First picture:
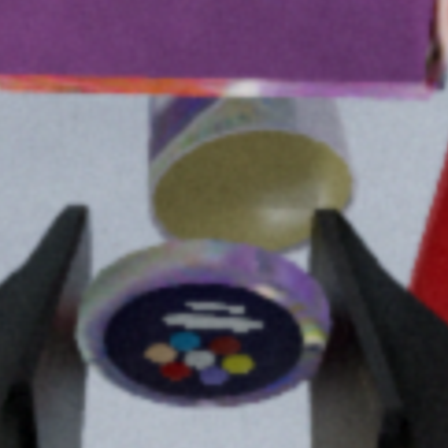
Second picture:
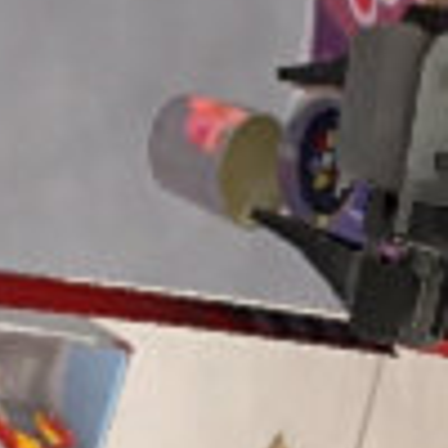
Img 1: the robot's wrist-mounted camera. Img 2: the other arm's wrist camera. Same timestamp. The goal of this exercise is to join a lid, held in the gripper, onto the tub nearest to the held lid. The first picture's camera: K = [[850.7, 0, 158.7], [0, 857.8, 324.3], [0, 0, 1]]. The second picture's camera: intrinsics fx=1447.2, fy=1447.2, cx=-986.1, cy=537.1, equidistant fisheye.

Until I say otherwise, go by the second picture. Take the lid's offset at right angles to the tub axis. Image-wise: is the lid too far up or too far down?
Too far up
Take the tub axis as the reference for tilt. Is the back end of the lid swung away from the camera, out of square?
Yes
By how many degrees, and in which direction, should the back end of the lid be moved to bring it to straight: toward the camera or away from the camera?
4.1°, toward the camera
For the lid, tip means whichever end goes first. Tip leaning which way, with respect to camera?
Toward the camera.
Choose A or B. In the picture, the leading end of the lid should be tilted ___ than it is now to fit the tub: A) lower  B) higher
B
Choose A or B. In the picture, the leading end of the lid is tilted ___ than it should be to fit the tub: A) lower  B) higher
A
